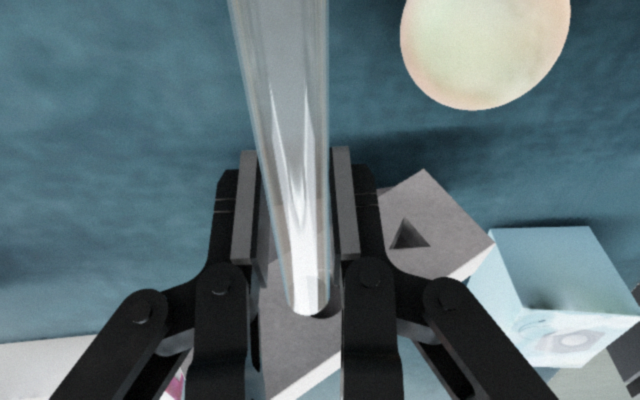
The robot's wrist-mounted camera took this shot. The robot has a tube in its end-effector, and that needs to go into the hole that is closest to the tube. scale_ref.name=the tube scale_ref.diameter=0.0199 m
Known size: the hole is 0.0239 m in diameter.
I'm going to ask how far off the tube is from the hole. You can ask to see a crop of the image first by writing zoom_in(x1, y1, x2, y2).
zoom_in(220, 190, 390, 360)
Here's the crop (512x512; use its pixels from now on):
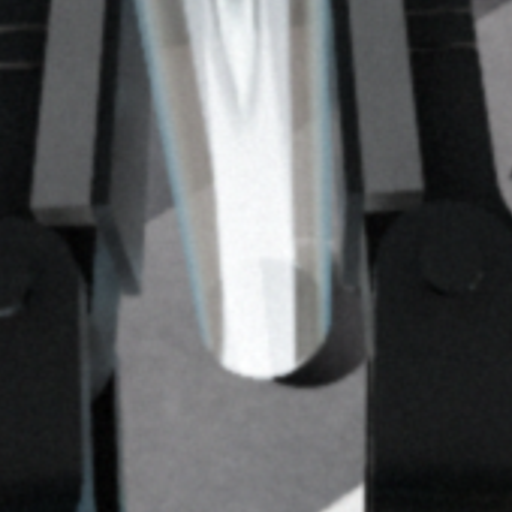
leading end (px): [264, 315]
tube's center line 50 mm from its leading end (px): [246, 133]
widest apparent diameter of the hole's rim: 152 px
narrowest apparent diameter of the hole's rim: 148 px
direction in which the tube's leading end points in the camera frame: [0.02, 0.61, 0.79]
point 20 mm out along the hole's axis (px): [298, 269]
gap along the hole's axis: 7.8 mm
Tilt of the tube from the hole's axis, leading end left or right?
left
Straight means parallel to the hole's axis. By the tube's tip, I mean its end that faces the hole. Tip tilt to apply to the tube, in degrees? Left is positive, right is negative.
-4°
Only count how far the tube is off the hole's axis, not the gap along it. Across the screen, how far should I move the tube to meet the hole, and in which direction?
6.4 mm to the right
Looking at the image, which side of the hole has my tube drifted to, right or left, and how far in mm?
Left, 6.4 mm
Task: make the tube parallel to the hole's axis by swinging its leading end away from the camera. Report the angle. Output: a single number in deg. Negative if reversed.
7
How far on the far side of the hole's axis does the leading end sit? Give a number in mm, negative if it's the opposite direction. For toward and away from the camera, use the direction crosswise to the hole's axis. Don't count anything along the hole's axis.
-1.4
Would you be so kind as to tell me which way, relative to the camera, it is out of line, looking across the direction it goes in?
Toward the camera
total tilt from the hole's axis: 8°
